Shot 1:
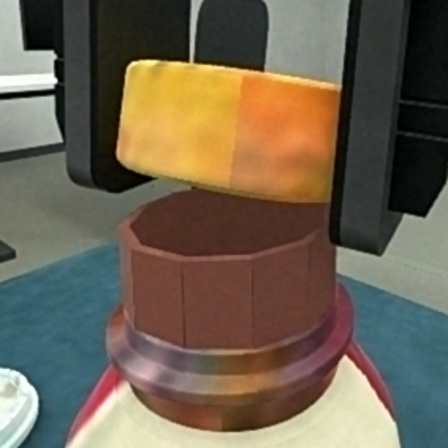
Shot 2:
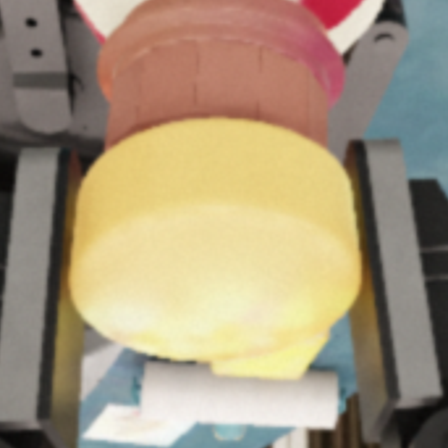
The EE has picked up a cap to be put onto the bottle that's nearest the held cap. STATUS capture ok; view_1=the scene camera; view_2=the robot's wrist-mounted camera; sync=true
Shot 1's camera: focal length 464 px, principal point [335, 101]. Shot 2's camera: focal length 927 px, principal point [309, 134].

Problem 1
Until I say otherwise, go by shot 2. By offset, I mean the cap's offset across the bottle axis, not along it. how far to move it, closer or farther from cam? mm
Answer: farther, 2.9 mm

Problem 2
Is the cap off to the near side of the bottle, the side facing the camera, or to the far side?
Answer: near

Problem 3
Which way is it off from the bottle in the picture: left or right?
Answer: Right

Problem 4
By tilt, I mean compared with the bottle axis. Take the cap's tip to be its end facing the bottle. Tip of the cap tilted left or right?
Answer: Left

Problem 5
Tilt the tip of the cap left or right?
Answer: Right

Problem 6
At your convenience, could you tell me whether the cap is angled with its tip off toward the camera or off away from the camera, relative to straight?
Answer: Away
